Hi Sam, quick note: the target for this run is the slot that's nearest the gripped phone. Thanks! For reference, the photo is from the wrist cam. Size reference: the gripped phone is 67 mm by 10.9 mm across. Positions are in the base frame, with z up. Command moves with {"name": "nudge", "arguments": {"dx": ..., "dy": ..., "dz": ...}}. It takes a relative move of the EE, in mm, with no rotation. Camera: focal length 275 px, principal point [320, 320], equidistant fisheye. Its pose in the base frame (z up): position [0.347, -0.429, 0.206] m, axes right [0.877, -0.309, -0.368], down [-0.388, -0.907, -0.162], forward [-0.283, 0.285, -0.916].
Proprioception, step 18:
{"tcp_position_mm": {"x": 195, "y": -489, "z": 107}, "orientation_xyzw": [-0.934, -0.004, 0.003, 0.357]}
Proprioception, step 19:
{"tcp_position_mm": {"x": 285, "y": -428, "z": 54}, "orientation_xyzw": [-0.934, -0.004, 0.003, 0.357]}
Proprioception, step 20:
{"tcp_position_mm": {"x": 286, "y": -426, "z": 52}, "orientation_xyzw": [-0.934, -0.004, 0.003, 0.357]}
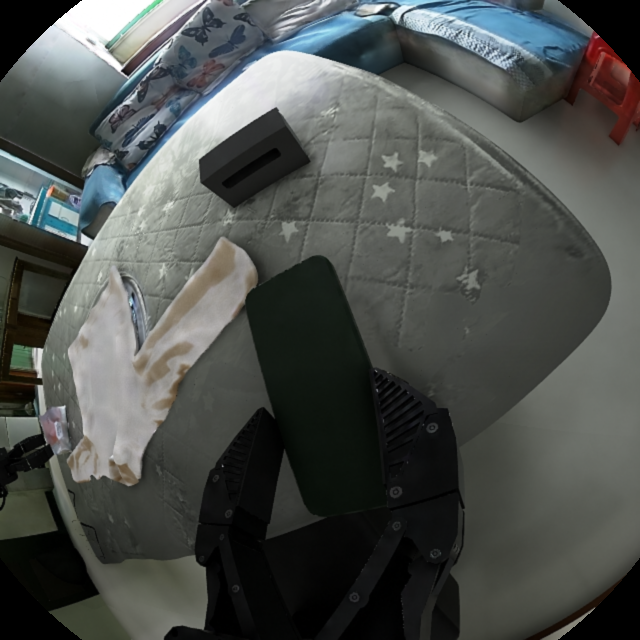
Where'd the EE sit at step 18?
{"x": 195, "y": -489, "z": 107}
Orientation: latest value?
[-0.934, -0.004, 0.003, 0.357]
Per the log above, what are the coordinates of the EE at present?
{"x": 286, "y": -426, "z": 52}
